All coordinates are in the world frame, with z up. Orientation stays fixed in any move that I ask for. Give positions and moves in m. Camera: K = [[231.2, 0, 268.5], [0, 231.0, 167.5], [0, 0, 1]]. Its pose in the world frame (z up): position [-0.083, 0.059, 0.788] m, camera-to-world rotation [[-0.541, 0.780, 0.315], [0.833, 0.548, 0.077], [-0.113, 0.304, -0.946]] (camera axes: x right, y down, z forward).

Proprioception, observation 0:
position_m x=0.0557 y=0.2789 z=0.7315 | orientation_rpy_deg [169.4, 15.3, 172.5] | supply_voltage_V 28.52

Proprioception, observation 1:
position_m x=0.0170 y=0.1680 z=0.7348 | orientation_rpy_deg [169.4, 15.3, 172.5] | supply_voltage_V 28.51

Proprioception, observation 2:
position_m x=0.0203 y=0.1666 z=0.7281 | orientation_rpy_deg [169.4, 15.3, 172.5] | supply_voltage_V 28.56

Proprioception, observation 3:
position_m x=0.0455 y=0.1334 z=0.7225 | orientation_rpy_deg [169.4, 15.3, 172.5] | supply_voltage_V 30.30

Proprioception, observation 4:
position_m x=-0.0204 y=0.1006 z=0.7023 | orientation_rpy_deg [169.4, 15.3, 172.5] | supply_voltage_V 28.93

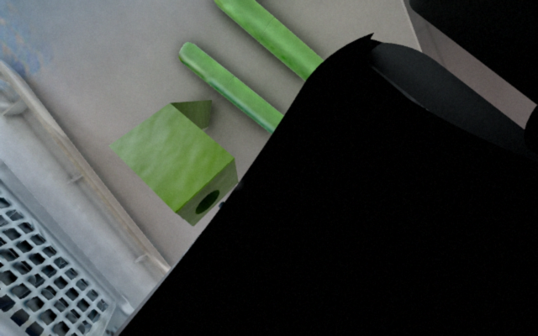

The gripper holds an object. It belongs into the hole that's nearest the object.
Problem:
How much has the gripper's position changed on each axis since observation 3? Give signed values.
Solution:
x=-0.0659 y=-0.0328 z=-0.0202
